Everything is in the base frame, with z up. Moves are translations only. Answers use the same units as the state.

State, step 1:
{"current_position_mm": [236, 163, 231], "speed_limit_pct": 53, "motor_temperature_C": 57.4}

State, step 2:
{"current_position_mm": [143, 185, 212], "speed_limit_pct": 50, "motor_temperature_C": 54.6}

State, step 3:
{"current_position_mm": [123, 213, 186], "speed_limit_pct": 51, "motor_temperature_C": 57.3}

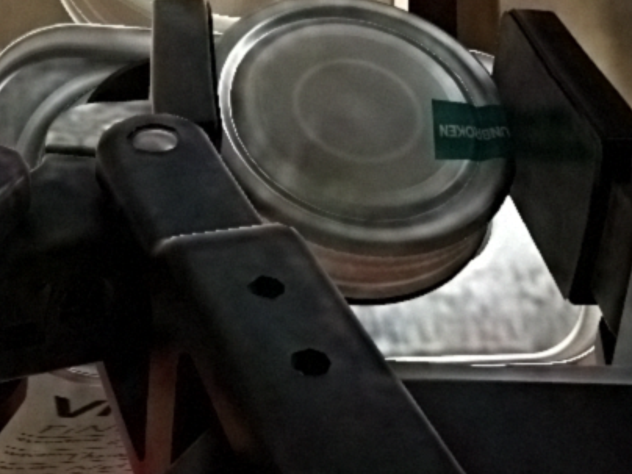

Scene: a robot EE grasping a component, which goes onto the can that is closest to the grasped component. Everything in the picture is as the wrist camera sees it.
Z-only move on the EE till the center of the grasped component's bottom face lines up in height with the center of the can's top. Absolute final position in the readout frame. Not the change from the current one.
[123, 213, 163]

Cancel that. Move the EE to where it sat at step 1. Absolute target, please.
[236, 163, 231]
